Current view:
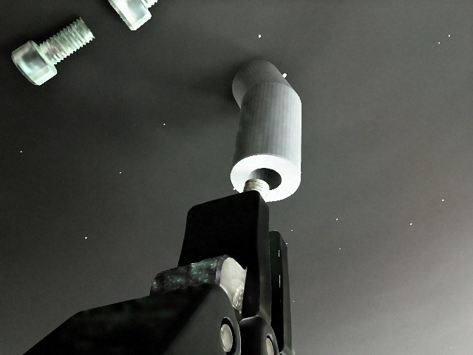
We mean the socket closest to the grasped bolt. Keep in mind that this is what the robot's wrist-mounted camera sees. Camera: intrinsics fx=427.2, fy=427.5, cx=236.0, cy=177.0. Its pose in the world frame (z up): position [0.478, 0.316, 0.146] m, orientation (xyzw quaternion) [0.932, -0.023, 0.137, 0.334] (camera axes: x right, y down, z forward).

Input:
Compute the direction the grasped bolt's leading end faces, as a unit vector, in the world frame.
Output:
[0.46, 0.23, -0.86]

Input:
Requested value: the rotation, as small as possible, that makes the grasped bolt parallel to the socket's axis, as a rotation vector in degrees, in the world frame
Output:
[-4, 7, -1]

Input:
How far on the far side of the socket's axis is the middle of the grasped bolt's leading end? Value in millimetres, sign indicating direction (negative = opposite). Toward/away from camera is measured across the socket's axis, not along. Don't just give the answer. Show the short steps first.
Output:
Leading end at (257, 186), socket at (264, 179)
Gap along the axis ≈ 5.0 mm
Pushed straight in, it lands at (258, 174)
Its miss has a component of 4.4 px towards the camera
Scale that way ≈ 2.16 px/mm
Offset = 4.4 / 2.16 = 2.0 mm
Answer: -2.0

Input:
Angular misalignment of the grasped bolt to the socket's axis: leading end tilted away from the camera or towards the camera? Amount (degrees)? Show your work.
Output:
If it were straight, the grasped bolt would be seen about 49° from end-on
It's seen about 54° from end-on
Its back end leans 54 - 49 = 5° away from the camera, so its leading end points towards the camera
Answer: towards, 5°

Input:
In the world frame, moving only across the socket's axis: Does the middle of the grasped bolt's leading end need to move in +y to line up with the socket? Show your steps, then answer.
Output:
Move right ≈ 2.2 mm, along [0.93, 0.01, 0.37]
Move away from the camera ≈ 2.1 mm, along [0.07, -0.99, -0.14]
y: 2.2 × 0.01 + 2.1 × -0.99 = -2.1 mm
Answer: no
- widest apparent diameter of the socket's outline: 34 px
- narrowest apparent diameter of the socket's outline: 23 px
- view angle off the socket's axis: 48°
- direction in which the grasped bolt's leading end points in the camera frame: [0.23, -0.77, 0.60]
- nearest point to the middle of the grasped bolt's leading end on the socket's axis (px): (263, 191)
